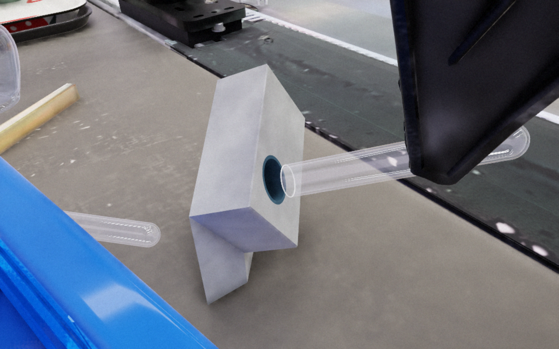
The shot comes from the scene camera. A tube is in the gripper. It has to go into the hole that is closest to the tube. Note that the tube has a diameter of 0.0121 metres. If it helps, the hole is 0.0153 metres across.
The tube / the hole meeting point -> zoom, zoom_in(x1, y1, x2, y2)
zoom_in(240, 90, 420, 270)
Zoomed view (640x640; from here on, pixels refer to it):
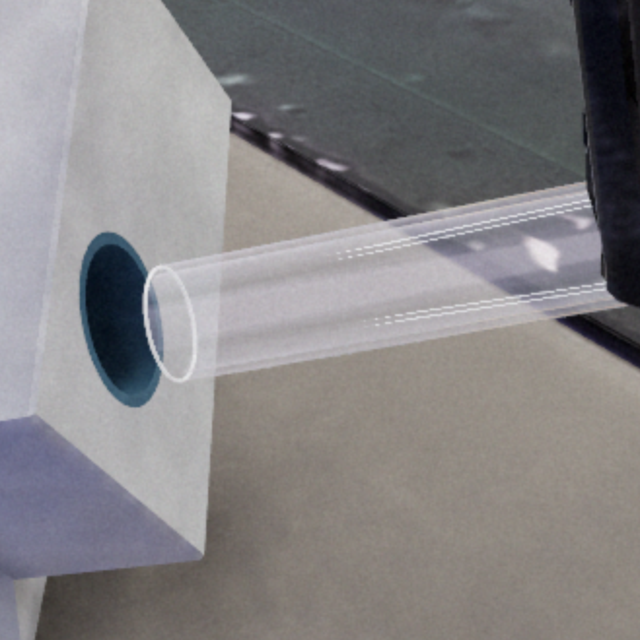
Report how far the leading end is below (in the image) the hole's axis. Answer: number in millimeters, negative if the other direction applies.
+1
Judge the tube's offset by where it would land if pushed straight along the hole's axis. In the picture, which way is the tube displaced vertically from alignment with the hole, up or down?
Down
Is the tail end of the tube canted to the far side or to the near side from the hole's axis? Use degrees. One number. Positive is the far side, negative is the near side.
+1.0
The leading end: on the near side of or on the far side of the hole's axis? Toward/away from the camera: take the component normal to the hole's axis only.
Far side
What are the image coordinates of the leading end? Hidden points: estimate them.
(169, 324)
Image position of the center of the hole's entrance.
(123, 319)
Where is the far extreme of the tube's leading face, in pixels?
(191, 319)
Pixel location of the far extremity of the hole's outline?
(155, 313)
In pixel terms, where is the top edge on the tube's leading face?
(158, 265)
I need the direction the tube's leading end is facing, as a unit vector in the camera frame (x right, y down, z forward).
[-0.89, 0.17, 0.41]
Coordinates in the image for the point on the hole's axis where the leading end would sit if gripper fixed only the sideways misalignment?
(148, 314)
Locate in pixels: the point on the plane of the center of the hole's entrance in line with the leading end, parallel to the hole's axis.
(144, 328)
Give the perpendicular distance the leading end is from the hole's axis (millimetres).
5
